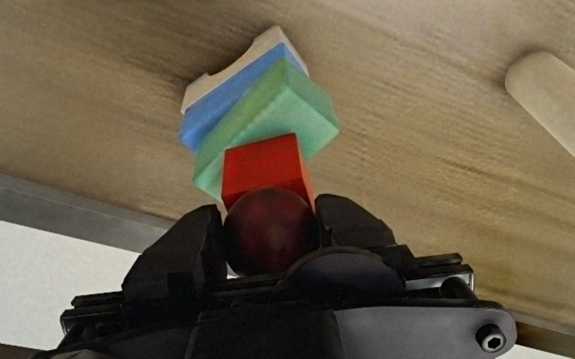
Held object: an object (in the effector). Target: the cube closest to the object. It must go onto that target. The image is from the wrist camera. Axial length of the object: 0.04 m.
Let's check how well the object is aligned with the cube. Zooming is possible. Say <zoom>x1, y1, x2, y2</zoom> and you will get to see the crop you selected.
<zoom>180, 130, 360, 310</zoom>
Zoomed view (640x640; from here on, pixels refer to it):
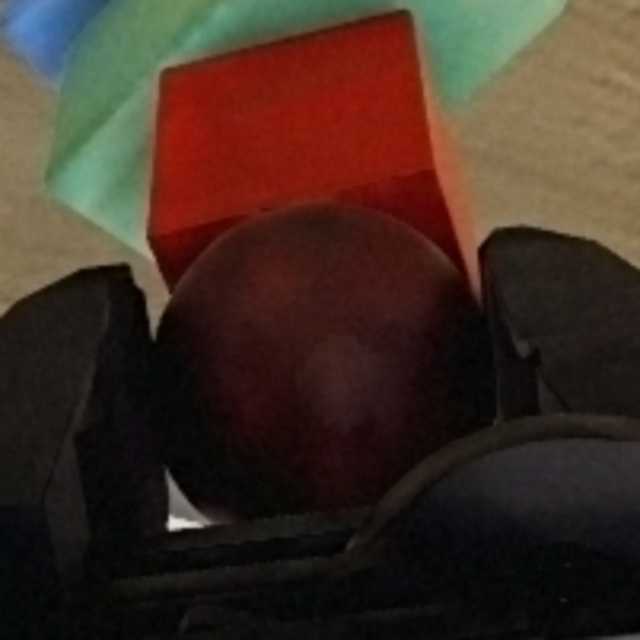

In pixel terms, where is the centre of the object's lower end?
(319, 320)

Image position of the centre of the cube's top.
(325, 309)

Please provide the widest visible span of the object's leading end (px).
297 px

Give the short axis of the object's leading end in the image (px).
234 px

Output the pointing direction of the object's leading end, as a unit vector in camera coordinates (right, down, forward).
[-0.07, -0.55, 0.83]

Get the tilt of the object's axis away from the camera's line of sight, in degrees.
38.3 deg

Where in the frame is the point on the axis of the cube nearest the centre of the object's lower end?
(325, 320)

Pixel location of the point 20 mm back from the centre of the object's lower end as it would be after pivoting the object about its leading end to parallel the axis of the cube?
(327, 474)

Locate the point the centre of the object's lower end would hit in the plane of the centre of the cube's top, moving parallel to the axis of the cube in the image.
(319, 309)

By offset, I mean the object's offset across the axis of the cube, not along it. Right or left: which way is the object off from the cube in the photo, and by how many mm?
Left, 0.6 mm

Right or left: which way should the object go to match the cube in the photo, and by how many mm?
Right, 0.6 mm

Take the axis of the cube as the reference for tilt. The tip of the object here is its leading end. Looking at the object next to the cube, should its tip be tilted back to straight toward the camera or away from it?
Its tip should be tilted back toward the camera.

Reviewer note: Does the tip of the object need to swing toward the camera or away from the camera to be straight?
The tip needs to swing 4.1° toward the camera.

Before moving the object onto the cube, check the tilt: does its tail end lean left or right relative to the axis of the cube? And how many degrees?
right, 0.4 deg
